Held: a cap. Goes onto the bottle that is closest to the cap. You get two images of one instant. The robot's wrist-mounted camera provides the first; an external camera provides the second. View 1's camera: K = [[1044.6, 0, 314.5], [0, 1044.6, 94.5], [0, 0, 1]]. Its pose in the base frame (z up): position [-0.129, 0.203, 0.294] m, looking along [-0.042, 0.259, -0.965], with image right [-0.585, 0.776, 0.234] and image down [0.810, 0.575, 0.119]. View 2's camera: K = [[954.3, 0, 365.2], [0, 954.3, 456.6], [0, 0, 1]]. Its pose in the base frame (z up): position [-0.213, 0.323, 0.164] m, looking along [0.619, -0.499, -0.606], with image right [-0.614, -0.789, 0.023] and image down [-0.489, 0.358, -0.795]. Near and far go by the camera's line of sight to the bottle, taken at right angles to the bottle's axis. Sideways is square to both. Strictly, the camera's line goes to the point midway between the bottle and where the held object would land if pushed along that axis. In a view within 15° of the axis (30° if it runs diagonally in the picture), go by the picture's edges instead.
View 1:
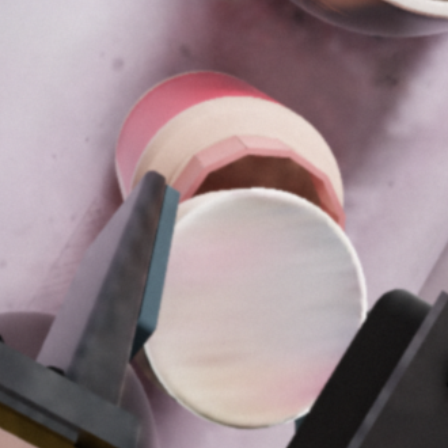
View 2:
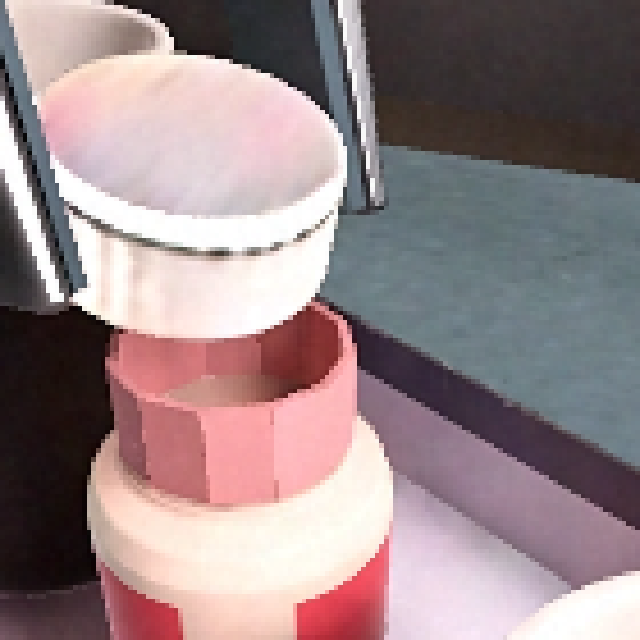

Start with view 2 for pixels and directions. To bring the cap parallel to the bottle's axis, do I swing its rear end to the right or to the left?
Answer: Left

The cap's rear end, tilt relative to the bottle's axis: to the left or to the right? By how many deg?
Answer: 7.9° right

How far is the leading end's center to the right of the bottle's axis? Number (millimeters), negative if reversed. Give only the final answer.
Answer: -5

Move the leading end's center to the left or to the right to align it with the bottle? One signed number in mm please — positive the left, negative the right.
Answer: -5

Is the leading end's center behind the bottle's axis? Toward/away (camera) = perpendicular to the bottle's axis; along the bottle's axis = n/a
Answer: Yes

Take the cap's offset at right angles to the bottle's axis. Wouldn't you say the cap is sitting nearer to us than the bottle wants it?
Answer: No

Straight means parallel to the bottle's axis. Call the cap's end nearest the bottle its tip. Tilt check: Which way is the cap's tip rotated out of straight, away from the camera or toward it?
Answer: The tip is rotated 13.1° away from the camera.

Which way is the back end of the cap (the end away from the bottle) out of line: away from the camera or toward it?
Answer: Toward it
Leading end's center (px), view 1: [228, 299]
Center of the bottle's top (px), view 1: [260, 234]
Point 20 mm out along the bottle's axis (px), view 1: [281, 261]
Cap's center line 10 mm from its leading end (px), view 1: [244, 303]
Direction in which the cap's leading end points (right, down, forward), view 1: [-0.37, 0.11, 0.92]
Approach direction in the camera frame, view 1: [-0.23, -0.12, 0.96]
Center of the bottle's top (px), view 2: [231, 343]
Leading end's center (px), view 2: [185, 247]
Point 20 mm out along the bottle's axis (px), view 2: [221, 209]
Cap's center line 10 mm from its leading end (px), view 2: [189, 188]
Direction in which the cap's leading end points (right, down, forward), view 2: [-0.19, 0.64, 0.74]
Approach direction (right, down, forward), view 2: [-0.02, 0.80, 0.61]
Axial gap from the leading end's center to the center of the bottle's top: 10 mm
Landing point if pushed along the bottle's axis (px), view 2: [191, 308]
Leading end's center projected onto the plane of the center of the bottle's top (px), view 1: [220, 284]

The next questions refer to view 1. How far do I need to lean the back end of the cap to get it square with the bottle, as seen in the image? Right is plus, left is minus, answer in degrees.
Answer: -13.6°

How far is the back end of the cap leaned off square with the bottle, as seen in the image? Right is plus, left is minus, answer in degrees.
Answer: 13.6°
